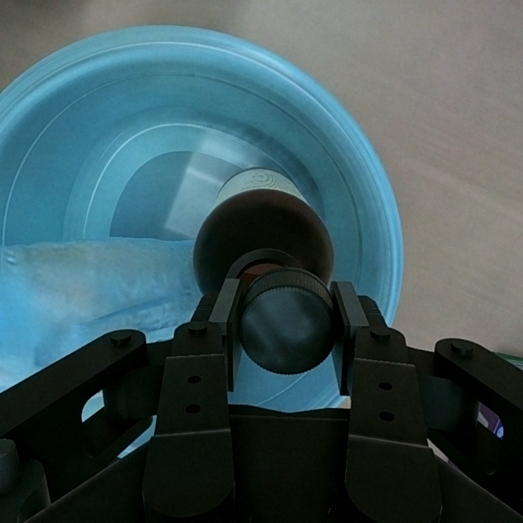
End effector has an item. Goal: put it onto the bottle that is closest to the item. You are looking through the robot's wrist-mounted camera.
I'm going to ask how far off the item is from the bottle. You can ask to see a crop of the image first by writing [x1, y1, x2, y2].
[180, 210, 360, 390]
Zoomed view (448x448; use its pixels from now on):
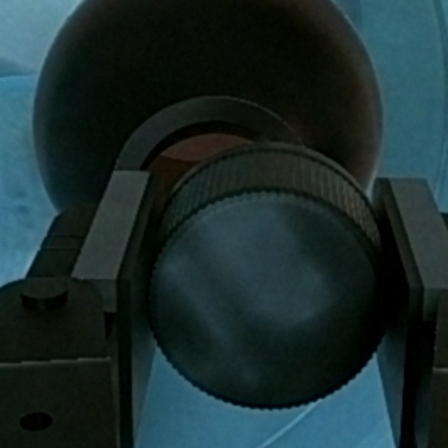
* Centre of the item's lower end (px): [267, 249]
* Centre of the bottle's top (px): [214, 197]
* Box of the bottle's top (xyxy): [110, 98, 317, 291]
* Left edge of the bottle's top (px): [111, 210]
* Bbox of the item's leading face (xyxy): [155, 141, 381, 351]
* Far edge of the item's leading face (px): [279, 351]
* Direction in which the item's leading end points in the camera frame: [0.06, -0.29, 0.96]
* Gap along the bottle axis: 22.6 mm
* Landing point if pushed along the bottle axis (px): [257, 192]
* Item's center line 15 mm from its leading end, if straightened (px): [276, 297]
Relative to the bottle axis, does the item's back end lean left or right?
Left
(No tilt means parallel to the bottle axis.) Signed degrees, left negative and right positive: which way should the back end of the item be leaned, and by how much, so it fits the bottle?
+4°
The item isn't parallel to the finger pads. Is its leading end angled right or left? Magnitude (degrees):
0°
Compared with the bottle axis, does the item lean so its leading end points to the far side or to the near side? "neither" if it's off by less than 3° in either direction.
neither
